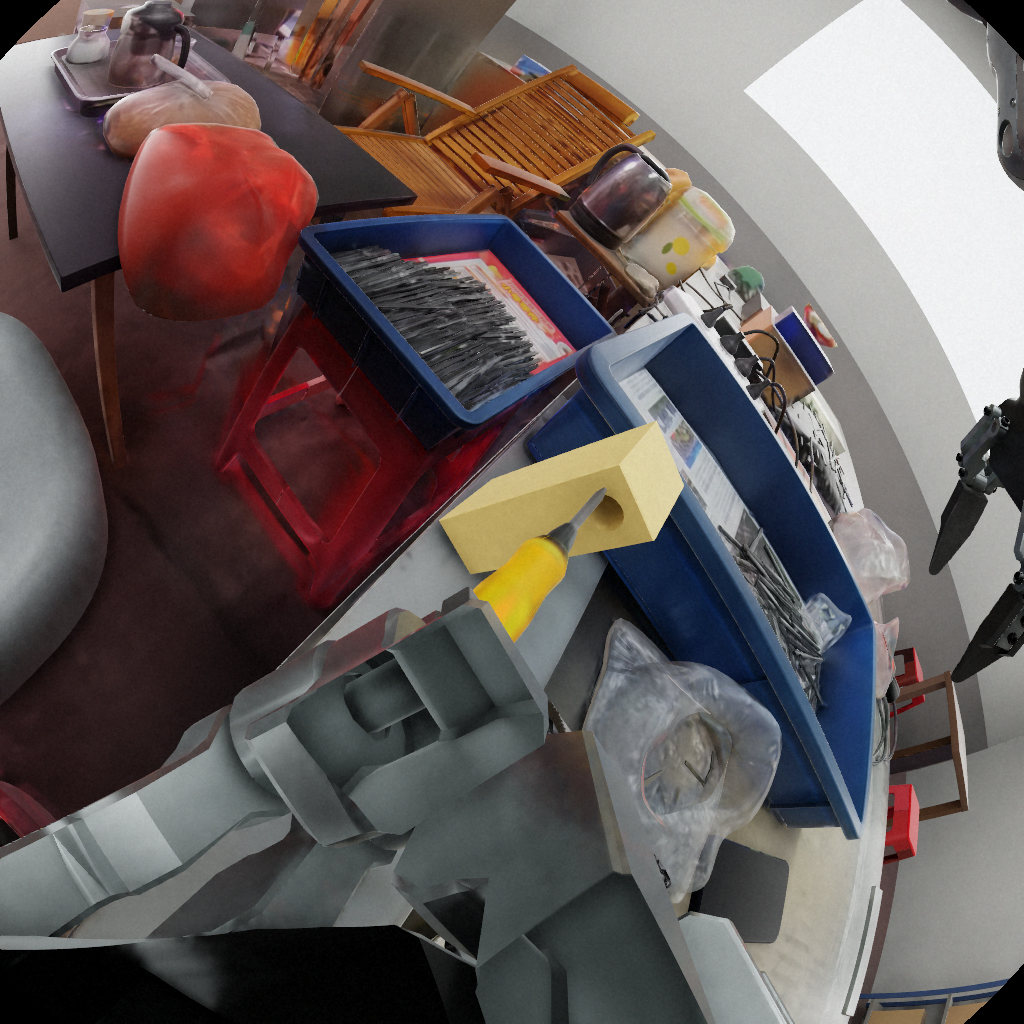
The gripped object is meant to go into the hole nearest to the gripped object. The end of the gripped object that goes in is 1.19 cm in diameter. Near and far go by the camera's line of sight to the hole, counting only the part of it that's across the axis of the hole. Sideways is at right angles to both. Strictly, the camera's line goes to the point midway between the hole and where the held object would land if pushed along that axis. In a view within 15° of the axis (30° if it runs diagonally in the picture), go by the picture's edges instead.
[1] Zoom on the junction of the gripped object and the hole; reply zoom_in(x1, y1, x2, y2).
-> zoom_in(510, 390, 700, 580)
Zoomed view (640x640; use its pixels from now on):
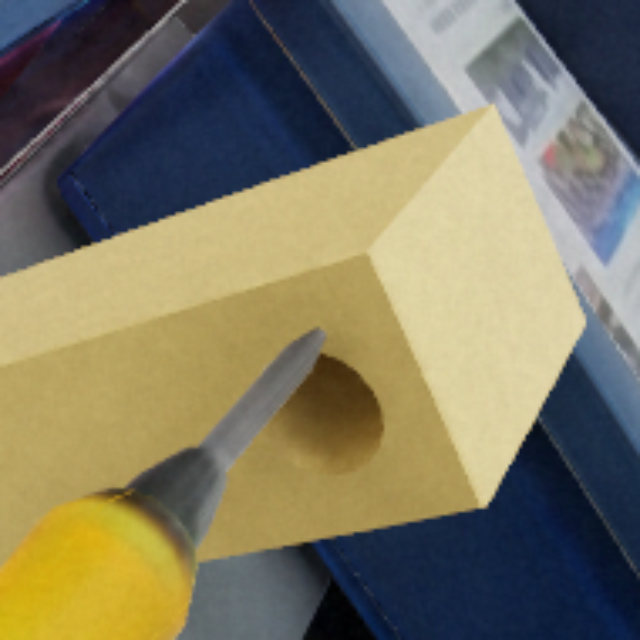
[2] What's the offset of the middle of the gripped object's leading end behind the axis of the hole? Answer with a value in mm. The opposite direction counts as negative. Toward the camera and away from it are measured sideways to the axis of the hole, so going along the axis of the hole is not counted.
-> -10
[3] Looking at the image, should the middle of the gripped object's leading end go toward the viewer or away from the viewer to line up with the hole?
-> Away
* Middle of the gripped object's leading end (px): (318, 334)
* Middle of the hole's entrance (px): (317, 414)
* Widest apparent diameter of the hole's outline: 140 px
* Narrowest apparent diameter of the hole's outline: 111 px
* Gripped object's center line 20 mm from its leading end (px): (232, 435)
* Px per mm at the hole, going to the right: 9.6
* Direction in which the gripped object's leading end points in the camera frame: [0.53, -0.48, 0.70]
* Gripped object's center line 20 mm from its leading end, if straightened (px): (233, 434)
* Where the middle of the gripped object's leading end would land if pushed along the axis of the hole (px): (331, 319)
